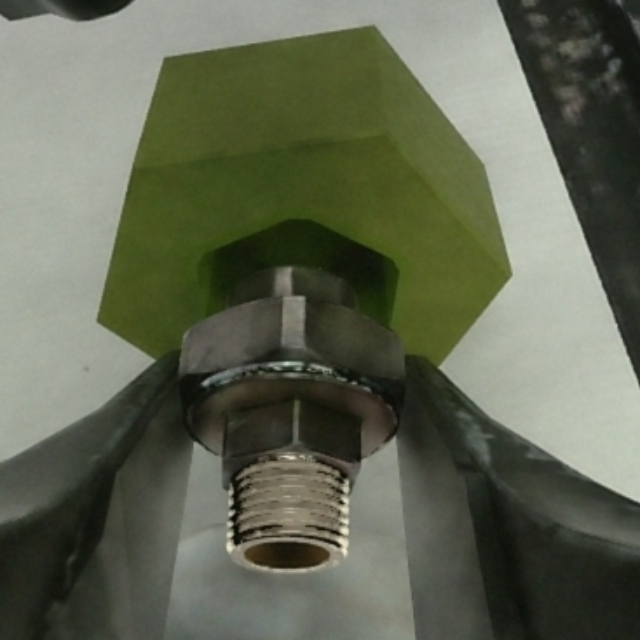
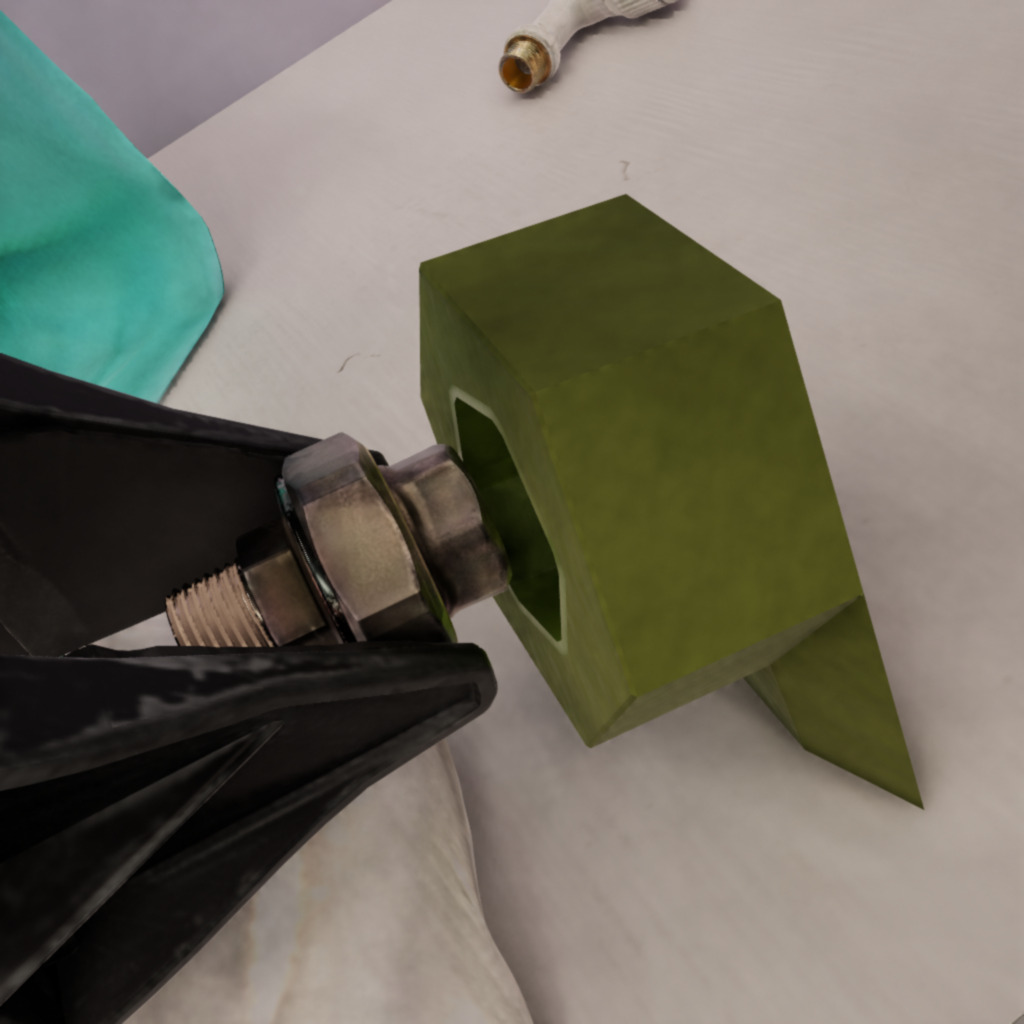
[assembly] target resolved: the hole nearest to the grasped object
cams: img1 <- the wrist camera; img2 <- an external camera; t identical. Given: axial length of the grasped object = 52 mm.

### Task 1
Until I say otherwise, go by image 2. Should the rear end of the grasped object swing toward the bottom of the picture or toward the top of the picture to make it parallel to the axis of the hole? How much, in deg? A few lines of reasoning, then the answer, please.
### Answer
Leading end at x=479, y=511
30 mm back along its center line: x=315, y=589
If it were straight, that would be at x=310, y=578
The difference has a component of 11.8 px toward the bottom of the picture
At about 6.15 px/mm, that's 11.8 / 6.15 = 1.9 mm
Its rear end leans asin(1.9 / 30) = 4° that way, so its leading end points toward the top of the picture
Answer: 4° up
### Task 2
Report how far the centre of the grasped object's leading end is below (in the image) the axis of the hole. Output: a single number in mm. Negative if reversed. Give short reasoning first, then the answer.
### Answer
Leading end at x=479, y=511, hole at x=506, y=518
Gap along the axis ≈ 4.4 mm
Pushed straight in, it lands at x=503, y=502
Its miss has a component of 16.6 px toward the top of the picture
Scale that way ≈ 5.88 px/mm
Offset = 16.6 / 5.88 = 2.8 mm
Answer: -2.8
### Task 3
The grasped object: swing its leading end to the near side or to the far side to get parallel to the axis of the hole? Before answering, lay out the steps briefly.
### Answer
If it were straight, the grasped object would be seen about 79° from end-on
It's seen about 84° from end-on
Its rear end leans 84 - 79 = 5° to the far side, so its leading end points to the near side
Answer: Far side
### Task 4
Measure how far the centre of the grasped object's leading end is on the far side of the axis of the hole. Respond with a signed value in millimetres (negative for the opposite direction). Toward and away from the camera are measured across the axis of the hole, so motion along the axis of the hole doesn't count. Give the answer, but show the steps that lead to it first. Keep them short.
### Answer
Image 2: leading end at x=479, y=511, hole at x=506, y=518
Image 1: leading end at x=295, y=303, hole at x=297, y=301
Let g be the gap along the axis, d the offset away from image 2's camera, and s the offset downward in image 2
s ≈ -2.8 mm
In image 2 it looks 3.7 mm out along the axis: 0.98 g + 0.21 d = 3.7
In image 1 it looks -0.5 mm across the axis (right is positive): -0.6 d + 0.8 s = -0.5
Solving: g = 4.4 mm, d = -2.9 mm
Answer: -2.9
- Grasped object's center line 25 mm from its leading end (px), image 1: x=291, y=411
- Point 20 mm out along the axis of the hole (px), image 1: x=295, y=376
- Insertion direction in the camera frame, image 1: [0.00, -0.73, 0.68]
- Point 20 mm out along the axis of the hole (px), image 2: x=398, y=562
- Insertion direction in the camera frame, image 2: [0.91, -0.36, 0.22]
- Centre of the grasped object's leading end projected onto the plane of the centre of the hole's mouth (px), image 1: x=295, y=287
